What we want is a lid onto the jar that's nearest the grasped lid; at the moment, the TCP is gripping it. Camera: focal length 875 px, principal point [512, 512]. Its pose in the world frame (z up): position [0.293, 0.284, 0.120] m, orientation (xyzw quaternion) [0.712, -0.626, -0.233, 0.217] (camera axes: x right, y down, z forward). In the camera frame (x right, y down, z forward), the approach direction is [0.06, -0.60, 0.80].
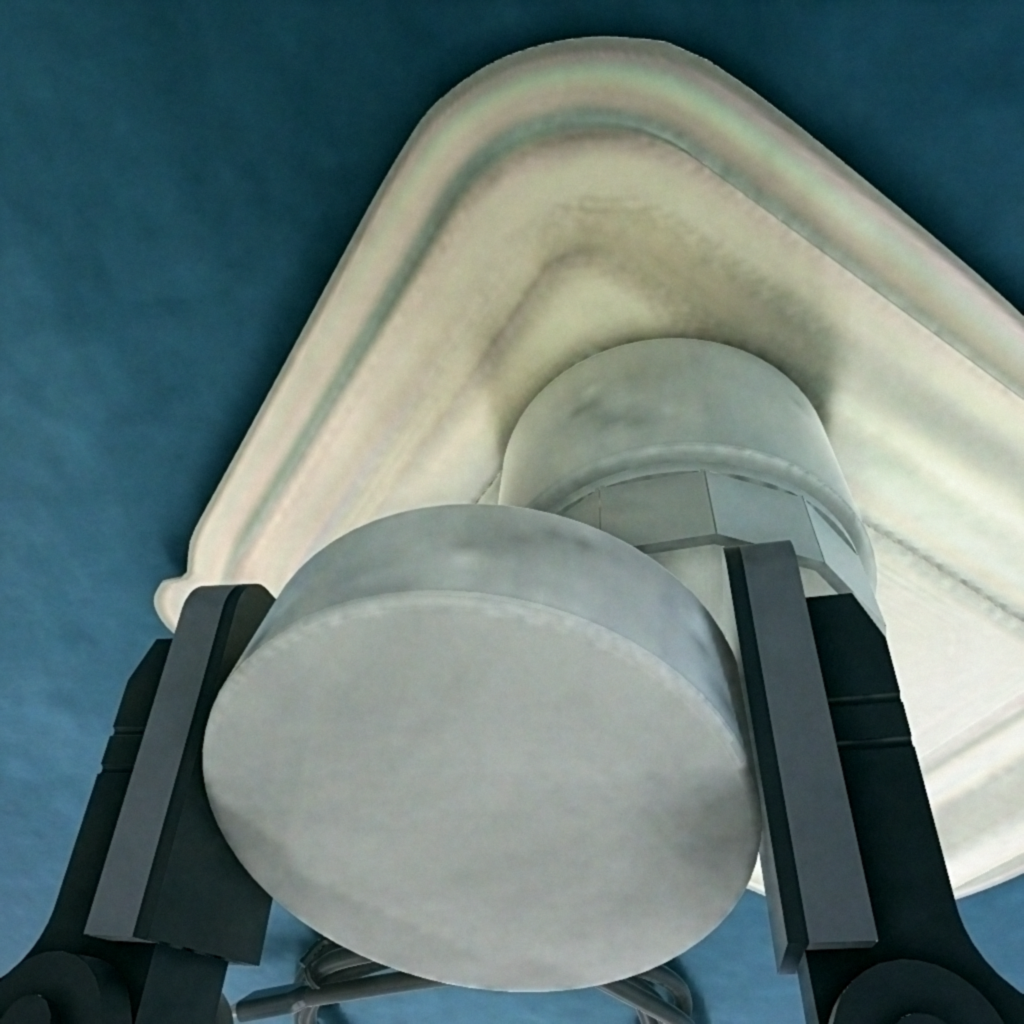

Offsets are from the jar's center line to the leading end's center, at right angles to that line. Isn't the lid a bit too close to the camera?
Yes
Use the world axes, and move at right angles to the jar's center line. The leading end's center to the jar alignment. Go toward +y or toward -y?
-y
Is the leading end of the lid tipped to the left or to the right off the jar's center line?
right
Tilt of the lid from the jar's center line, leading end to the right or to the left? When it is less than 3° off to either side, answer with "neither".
right
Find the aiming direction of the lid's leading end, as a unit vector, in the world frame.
[-0.11, -0.09, -0.99]
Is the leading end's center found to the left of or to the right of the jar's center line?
left
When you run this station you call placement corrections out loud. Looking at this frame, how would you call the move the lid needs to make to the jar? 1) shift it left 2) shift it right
2
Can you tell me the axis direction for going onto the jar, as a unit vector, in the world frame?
[0.00, 0.00, -1.00]
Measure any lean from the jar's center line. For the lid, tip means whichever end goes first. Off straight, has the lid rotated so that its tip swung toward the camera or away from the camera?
Away from the camera
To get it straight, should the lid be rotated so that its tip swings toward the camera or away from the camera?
Toward the camera
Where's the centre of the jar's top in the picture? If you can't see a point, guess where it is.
[687, 687]
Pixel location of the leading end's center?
[496, 710]
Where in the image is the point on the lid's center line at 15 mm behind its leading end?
[473, 819]
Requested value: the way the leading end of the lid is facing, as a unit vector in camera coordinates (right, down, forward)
[0.13, -0.50, 0.85]
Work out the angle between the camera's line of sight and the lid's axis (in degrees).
44°
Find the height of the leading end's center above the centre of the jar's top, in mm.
9.4 mm
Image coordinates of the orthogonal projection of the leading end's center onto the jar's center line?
[695, 750]
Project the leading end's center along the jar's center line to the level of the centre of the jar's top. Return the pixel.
[502, 649]
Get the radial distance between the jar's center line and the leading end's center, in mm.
23.2 mm
